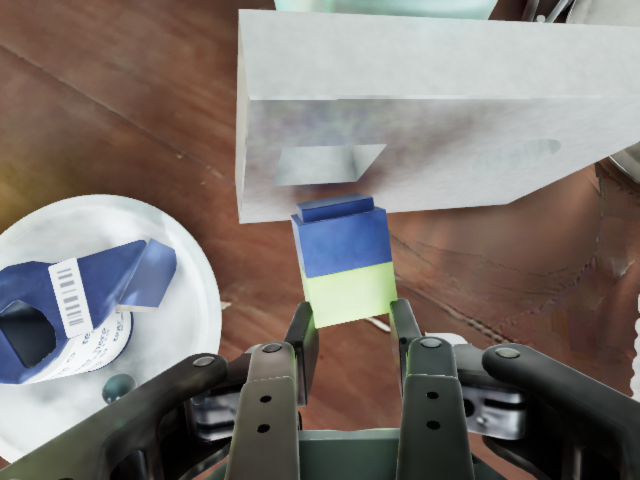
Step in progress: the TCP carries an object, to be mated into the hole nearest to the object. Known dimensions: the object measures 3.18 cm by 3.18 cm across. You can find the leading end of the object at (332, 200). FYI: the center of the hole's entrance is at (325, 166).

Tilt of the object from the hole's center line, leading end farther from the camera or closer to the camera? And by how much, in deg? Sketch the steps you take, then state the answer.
If it were straight, the object would be seen about 74° from end-on
It's seen about 96° from end-on
Its back end leans 96 - 74 = 22° farther from the camera, so its leading end points closer to the camera
=> 22 degrees closer
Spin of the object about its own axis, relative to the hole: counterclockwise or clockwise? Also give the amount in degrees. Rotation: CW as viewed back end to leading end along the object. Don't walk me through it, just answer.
7 degrees counterclockwise
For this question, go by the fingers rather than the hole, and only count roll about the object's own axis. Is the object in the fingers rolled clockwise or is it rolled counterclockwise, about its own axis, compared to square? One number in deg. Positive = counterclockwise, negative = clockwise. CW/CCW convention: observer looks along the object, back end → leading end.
-14
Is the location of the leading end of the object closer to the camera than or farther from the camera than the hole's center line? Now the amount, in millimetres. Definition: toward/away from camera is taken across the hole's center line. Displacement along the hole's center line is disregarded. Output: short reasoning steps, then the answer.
Leading end at (332, 200), hole at (325, 166)
Gap along the axis ≈ 8.5 mm
Pushed straight in, it lands at (329, 179)
Its miss has a component of 13.4 px farther from the camera
Scale that way ≈ 0.94 px/mm
Offset = 13.4 / 0.94 = 14.3 mm
=> 14.3 mm farther
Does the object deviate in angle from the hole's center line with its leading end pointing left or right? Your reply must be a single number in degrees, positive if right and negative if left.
-1
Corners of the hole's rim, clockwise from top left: (283, 147), (387, 144), (356, 181), (272, 186)
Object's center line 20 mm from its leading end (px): (340, 250)
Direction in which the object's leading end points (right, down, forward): [-0.16, -0.97, -0.20]
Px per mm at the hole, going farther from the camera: 1.0
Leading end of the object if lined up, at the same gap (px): (328, 189)
